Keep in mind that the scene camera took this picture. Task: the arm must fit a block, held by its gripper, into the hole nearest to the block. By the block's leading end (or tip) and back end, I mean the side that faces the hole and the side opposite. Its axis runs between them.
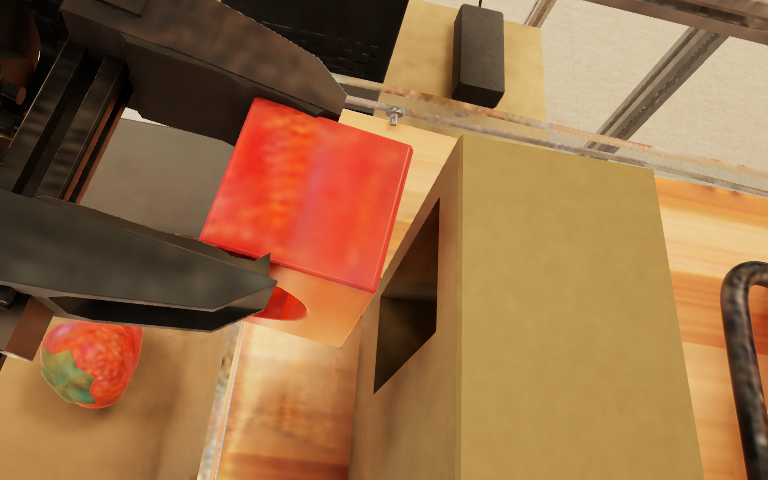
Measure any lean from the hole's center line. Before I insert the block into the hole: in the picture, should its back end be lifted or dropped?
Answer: Dropped

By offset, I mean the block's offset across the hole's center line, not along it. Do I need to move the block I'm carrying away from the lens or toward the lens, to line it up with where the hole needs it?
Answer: I need to move it away from the lens.

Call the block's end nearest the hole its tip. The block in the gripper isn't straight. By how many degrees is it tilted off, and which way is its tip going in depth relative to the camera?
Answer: 4°, tip toward the camera

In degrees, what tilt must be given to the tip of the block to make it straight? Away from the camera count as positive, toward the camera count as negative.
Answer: +4°

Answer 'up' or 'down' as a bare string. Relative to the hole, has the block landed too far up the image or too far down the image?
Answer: up

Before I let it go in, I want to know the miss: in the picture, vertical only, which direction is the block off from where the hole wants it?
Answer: Up
